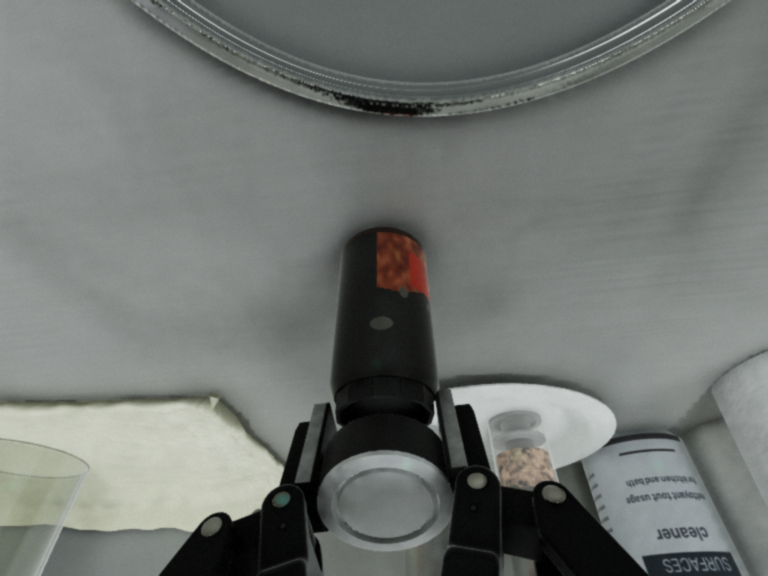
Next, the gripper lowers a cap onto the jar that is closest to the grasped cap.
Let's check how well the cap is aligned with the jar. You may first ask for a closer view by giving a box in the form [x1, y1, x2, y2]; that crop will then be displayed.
[250, 356, 470, 576]
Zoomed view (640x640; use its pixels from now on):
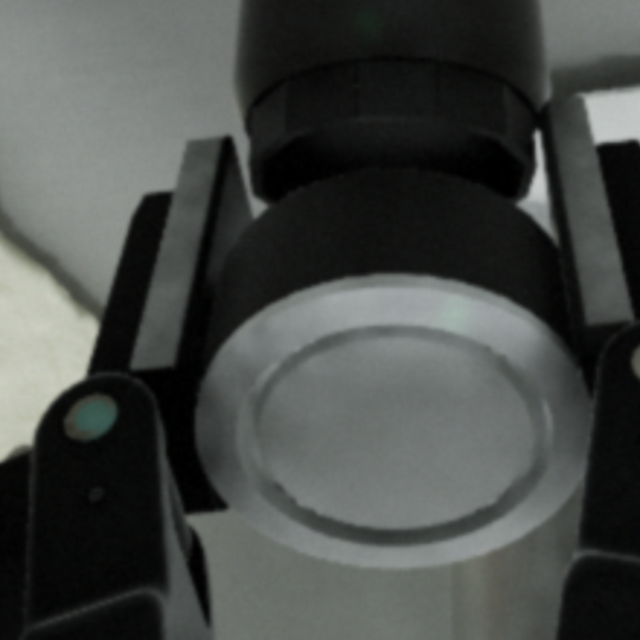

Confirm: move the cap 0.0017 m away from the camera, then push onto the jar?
No. That move goes the wrong way. Swing the cap's back end 25.4 degrees away from the camera, pivoting on its leading end. Move the cap 0.0017 m towards the camera. Then push it straight on.
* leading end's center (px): (394, 308)
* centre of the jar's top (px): (392, 180)
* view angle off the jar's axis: 66.9 degrees
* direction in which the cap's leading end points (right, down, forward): [0.00, -0.40, 0.92]
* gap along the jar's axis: 0.0146 m
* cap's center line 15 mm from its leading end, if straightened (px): (396, 454)
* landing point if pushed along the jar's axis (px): (393, 186)
